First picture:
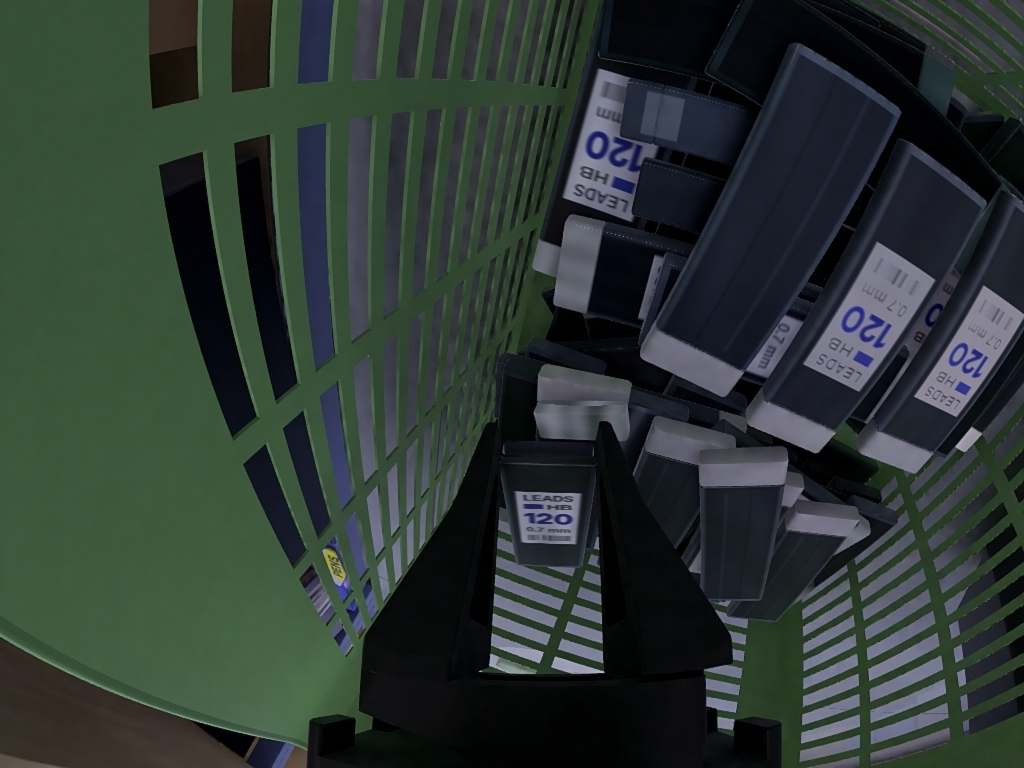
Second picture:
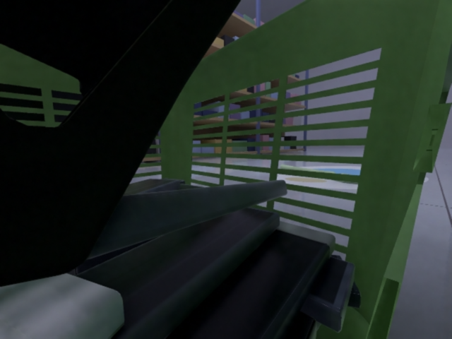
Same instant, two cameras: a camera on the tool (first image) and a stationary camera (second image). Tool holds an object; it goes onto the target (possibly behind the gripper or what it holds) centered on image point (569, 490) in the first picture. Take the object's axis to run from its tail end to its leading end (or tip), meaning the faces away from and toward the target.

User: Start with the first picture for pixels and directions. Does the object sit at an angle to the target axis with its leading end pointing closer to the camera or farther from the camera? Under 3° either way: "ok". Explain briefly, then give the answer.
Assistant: If it were straight, the object would be seen about 55° from end-on
It's seen about 61° from end-on
Its tail end leans 61 - 55 = 6° farther from the camera, so its leading end points closer to the camera
=> closer
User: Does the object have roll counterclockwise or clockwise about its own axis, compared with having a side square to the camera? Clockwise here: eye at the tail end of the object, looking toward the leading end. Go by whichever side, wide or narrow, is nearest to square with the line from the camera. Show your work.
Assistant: Across its leading end, its midline runs from [510, 506] to [589, 508]
Square to the camera, that would run from [510, 505] to [589, 509]
So it's rolled about 2° counterclockwise
=> counterclockwise
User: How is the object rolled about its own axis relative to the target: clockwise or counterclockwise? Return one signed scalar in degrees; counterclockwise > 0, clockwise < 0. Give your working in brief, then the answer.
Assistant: Across its leading end, its midline runs from [510, 506] to [589, 508]
Matched to the target, that would run from [510, 505] to [589, 509]
So it's rolled about 2° counterclockwise
=> 2
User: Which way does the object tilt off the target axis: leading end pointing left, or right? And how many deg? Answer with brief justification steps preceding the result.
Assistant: Leading end at [549, 507]
10 mm back along its center line: [548, 529]
If it were straight, that would be at [542, 527]
The difference has a component of 6.3 px right
At about 2.56 px/mm, that's 6.3 / 2.56 = 2.5 mm
Its tail end leans asin(2.5 / 10) = 14° that way, so its leading end points left
=> left, 14°
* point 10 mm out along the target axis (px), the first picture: [563, 509]
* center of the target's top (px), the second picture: [200, 238]
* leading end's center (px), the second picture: [206, 212]
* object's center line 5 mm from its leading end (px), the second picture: [204, 198]
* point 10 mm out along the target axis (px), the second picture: [199, 213]
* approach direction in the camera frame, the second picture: [0.02, 0.99, 0.13]
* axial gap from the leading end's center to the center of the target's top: 12.0 mm
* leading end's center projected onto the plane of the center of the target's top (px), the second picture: [207, 244]
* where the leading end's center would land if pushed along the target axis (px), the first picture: [557, 485]
